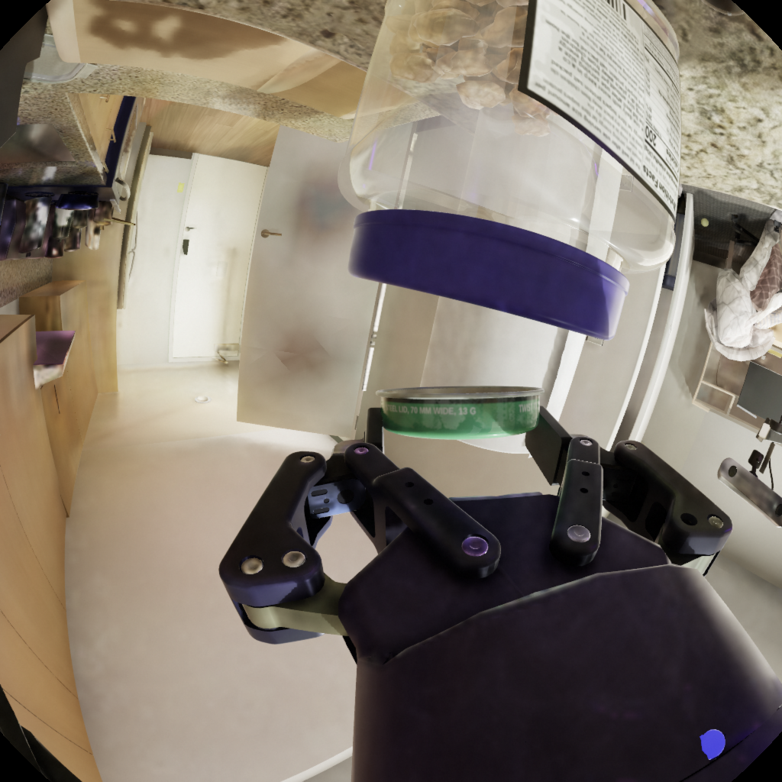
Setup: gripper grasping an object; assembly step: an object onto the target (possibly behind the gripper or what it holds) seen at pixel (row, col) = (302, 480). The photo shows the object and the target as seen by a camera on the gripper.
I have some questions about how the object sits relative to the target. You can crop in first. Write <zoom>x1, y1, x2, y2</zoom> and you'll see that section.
<zoom>190, 170, 650, 630</zoom>
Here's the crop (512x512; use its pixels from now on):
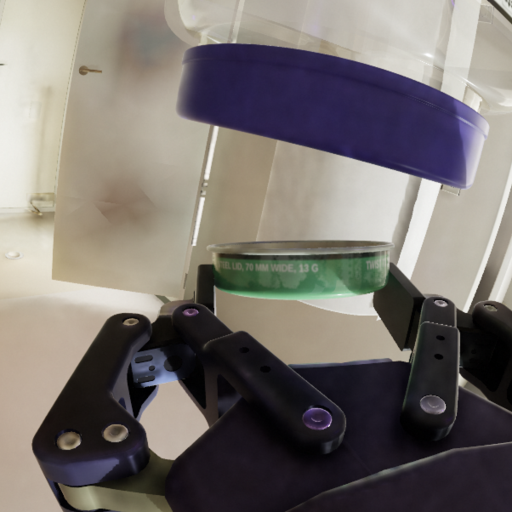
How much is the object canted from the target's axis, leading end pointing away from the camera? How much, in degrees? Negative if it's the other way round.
13
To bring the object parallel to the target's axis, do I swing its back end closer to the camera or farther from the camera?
farther
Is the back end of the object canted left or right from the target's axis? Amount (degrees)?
right, 16°
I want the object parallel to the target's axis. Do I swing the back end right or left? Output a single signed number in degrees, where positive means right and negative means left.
-16
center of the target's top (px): (323, 147)
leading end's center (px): (300, 243)
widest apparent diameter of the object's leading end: 187 px
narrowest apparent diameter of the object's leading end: 8 px
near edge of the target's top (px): (322, 151)
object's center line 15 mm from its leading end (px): (300, 280)
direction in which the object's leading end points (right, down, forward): [-0.02, -1.00, -0.04]
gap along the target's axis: 38.8 mm
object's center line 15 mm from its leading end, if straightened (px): (291, 277)
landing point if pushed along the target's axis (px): (324, 147)
